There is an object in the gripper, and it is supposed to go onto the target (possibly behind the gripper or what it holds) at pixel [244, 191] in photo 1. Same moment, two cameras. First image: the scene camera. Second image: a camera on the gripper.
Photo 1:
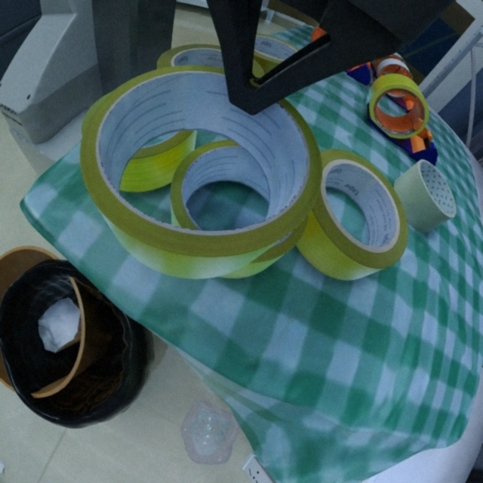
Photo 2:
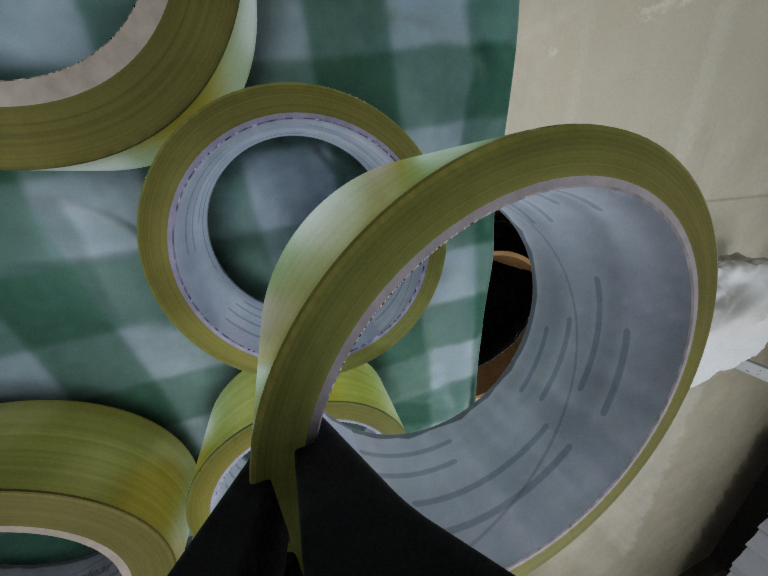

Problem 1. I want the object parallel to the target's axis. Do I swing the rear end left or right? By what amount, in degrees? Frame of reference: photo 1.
Left, 2.2°
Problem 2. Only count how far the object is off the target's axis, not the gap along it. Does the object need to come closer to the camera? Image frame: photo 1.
No.
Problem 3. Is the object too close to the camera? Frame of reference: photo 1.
Yes.
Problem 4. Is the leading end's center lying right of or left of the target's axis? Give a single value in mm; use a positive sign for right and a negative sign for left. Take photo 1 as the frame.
-26.1
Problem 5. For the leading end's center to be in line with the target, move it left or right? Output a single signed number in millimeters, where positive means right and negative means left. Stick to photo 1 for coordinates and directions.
26.1
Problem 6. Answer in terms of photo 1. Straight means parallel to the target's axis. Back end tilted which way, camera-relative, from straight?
Toward the camera.
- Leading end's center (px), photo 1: [196, 186]
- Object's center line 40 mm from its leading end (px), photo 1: [208, 130]
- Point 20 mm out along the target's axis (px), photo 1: [253, 172]
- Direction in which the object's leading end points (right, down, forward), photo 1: [-0.27, 0.30, 0.92]
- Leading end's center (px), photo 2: [428, 325]
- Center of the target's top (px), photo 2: [316, 256]
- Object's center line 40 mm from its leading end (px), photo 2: [539, 420]
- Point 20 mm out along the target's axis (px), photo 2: [325, 277]
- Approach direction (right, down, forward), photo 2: [-0.31, -0.35, 0.88]
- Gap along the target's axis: 21.2 mm
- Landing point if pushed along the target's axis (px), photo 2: [402, 298]
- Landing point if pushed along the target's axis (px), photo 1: [193, 207]
